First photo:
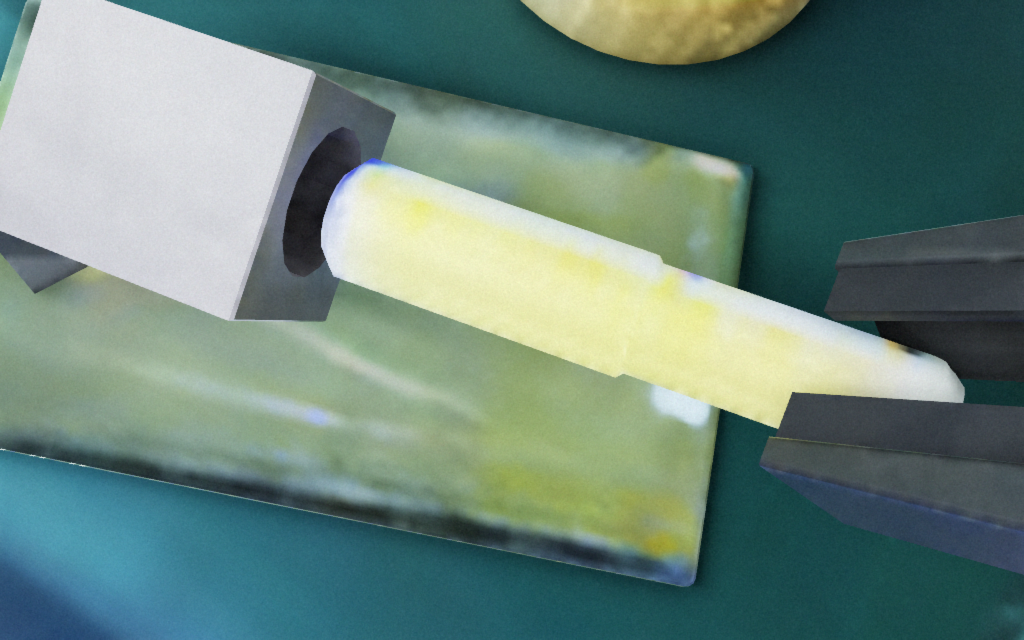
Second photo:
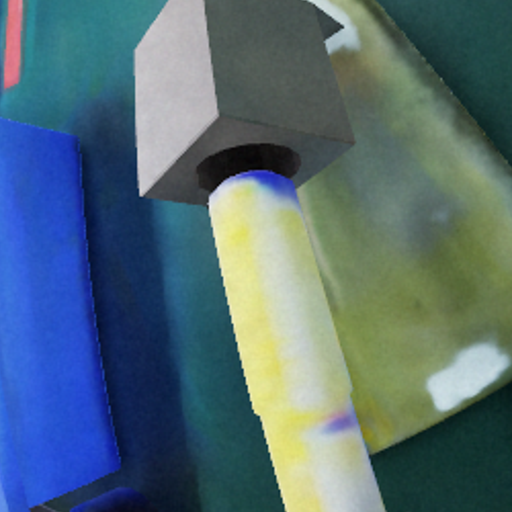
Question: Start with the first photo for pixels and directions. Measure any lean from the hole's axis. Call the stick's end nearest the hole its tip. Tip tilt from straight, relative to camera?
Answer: 3° toward the camera.
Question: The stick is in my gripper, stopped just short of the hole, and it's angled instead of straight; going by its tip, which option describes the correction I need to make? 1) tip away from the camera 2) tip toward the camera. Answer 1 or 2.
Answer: 1
